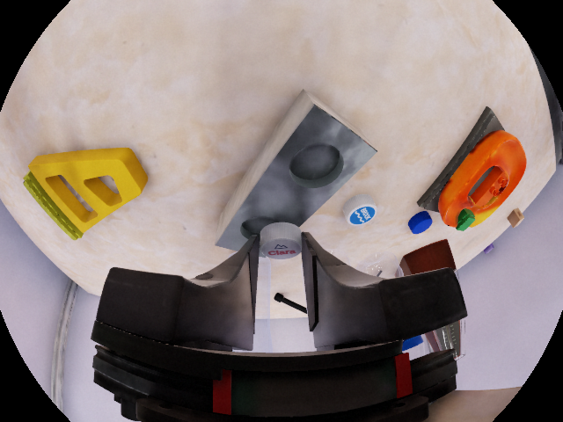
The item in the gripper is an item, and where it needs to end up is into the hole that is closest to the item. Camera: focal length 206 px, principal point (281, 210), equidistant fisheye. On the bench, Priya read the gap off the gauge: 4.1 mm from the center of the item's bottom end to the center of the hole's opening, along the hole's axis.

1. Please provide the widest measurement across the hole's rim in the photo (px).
42 px
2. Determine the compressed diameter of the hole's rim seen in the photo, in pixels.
25 px
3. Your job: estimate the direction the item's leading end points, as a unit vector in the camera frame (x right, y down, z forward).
[-0.02, -0.75, 0.66]
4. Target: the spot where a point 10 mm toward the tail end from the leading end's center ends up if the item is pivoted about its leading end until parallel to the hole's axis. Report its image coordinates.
(282, 246)
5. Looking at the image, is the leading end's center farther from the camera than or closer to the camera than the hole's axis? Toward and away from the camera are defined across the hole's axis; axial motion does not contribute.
farther
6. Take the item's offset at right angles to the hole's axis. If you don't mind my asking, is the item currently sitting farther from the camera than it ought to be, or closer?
farther
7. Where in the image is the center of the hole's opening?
(261, 230)
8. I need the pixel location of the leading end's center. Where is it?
(281, 234)
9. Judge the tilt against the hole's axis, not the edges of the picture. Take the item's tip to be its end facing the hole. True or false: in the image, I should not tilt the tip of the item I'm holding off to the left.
False
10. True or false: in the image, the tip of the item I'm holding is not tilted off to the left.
True
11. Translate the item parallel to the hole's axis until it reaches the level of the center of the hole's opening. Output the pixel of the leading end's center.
(280, 230)
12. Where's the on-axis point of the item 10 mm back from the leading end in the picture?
(281, 246)
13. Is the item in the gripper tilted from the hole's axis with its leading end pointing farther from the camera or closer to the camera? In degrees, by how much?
0°
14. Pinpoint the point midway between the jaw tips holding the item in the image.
(281, 230)
